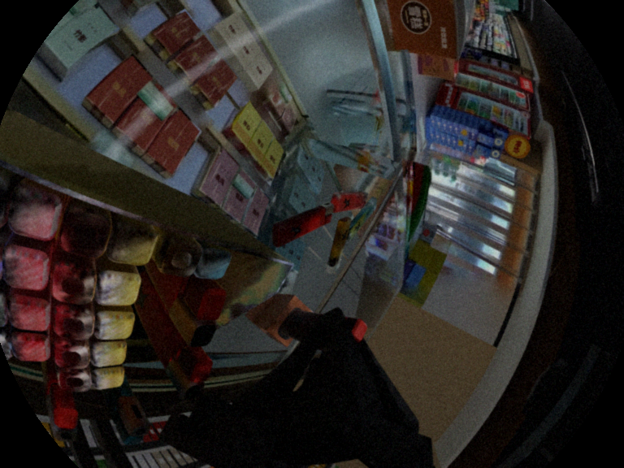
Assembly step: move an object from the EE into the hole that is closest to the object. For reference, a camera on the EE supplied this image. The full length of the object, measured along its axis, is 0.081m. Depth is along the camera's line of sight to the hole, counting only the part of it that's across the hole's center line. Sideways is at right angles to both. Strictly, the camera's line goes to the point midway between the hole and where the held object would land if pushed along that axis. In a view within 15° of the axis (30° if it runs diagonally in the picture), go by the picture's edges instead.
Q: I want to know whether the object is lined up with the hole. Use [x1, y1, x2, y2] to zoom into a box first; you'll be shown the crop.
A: [230, 270, 330, 370]
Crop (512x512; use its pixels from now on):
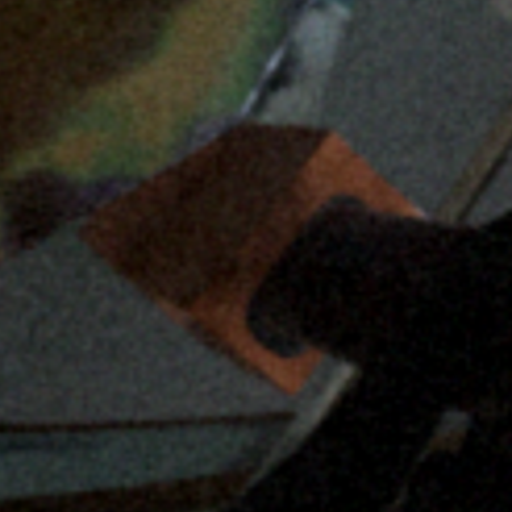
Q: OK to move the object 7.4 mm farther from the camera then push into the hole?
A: Yes. It's already straight, so go ahead.
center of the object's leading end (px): (307, 267)
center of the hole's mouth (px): (317, 275)
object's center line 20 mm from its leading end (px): (366, 285)
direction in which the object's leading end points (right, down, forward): [-0.50, 0.21, 0.84]
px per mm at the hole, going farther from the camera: 5.3
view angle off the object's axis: 26°
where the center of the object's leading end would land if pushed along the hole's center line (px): (281, 258)
